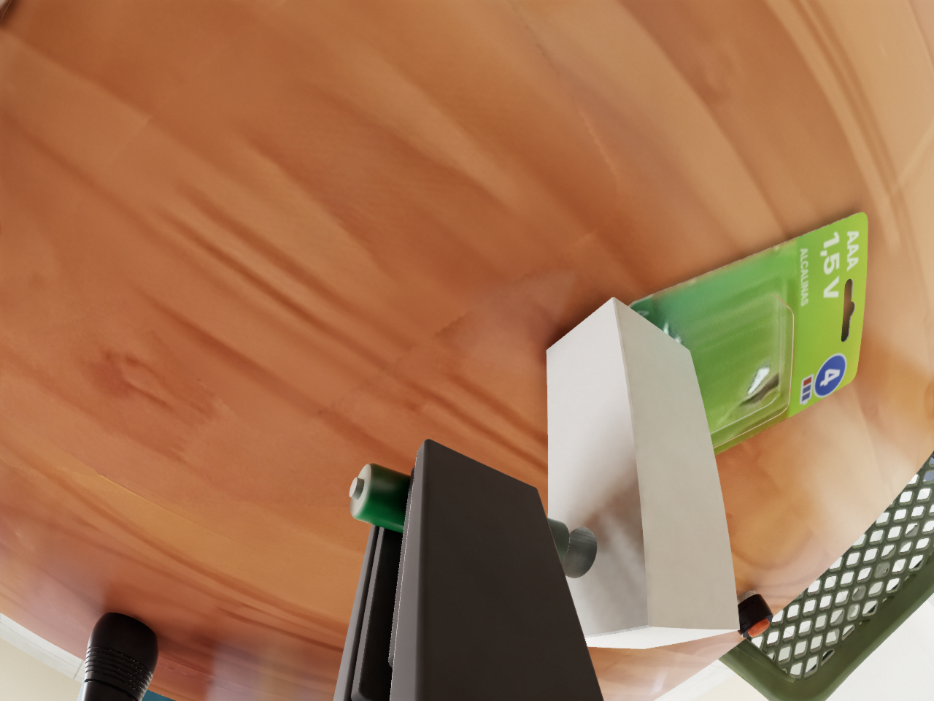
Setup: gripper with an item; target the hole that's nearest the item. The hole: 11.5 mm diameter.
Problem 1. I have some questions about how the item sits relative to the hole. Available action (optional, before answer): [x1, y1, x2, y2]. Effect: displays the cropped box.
[510, 500, 620, 610]
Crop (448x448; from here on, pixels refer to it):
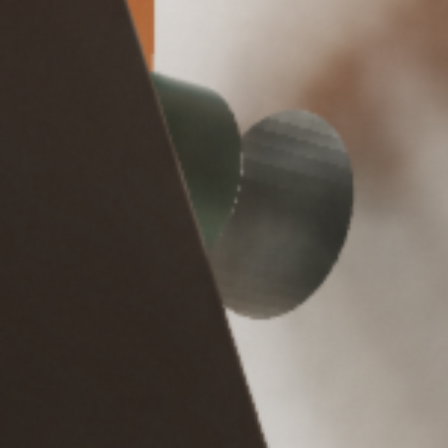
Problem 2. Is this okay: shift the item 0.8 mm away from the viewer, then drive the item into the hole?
No. That move goes the wrong way. Shift the item 0.8 mm toward the viewer. Then guide it straight in.
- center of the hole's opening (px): (274, 214)
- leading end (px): (181, 182)
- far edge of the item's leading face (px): (123, 167)
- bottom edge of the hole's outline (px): (244, 317)
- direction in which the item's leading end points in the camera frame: [0.85, 0.39, 0.35]
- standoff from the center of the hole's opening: 6.2 mm
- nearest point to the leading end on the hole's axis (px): (189, 192)
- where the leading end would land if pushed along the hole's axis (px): (266, 204)
